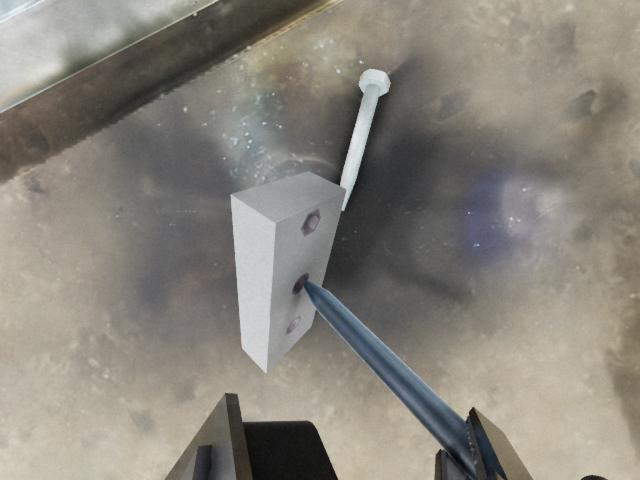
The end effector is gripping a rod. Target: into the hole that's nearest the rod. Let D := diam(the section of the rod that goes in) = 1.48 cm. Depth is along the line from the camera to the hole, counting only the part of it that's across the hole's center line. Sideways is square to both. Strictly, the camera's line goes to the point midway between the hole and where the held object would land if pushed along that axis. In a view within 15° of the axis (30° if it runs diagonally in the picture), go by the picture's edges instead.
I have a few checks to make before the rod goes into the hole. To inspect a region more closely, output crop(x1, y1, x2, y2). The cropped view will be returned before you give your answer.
crop(250, 210, 350, 310)
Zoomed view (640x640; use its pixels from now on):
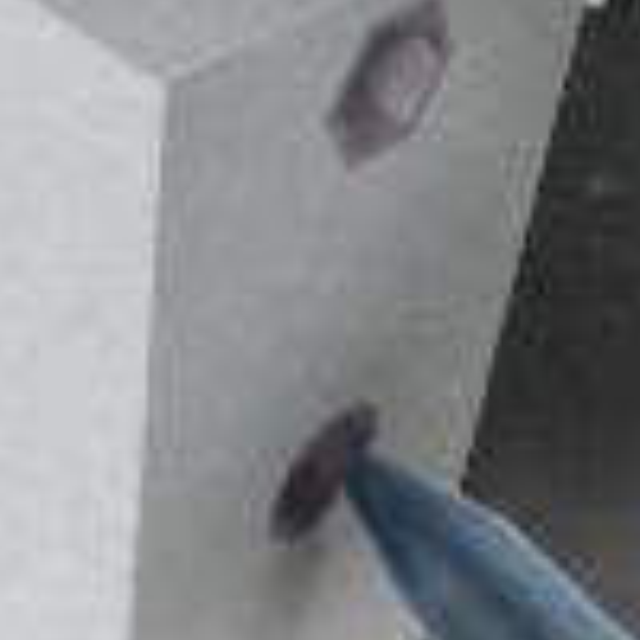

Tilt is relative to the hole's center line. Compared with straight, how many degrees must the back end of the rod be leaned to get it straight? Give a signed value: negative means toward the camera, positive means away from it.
+15°

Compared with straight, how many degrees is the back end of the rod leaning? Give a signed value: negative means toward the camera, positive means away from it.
-15°

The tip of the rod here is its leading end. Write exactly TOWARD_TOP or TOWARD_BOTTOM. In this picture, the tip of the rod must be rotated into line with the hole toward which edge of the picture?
TOWARD_BOTTOM

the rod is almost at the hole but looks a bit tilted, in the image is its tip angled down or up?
its tip is angled up.
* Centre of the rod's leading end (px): (355, 466)
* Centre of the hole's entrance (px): (324, 473)
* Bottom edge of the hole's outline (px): (282, 530)
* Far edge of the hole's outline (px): (344, 487)
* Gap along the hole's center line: 4 mm
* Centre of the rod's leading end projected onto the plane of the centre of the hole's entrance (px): (327, 445)
